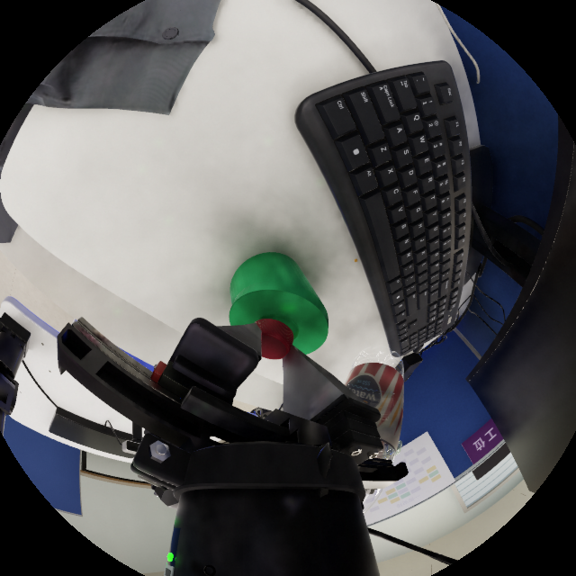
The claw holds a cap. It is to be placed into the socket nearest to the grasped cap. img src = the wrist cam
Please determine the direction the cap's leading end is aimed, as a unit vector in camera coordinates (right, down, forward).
[0.19, -0.59, 0.78]

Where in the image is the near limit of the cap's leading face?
(275, 319)

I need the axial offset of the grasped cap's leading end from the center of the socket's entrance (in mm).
12.6

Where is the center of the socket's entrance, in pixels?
(277, 329)

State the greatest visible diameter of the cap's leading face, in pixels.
44

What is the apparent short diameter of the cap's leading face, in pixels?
27

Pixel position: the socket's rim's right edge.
(298, 334)

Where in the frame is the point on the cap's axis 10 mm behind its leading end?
(268, 345)

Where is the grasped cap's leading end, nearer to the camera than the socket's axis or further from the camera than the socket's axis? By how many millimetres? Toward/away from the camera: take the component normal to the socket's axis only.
9.1 mm nearer

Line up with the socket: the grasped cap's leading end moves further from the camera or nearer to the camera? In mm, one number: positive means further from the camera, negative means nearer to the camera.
9.1

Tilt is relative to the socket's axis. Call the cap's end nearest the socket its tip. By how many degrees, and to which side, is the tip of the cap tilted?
3° to the right

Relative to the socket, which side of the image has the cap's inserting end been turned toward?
Right

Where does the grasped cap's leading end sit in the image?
(272, 334)

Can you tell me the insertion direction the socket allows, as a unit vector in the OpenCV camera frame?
[0.14, -0.62, 0.77]

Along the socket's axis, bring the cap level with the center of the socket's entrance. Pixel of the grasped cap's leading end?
(275, 321)
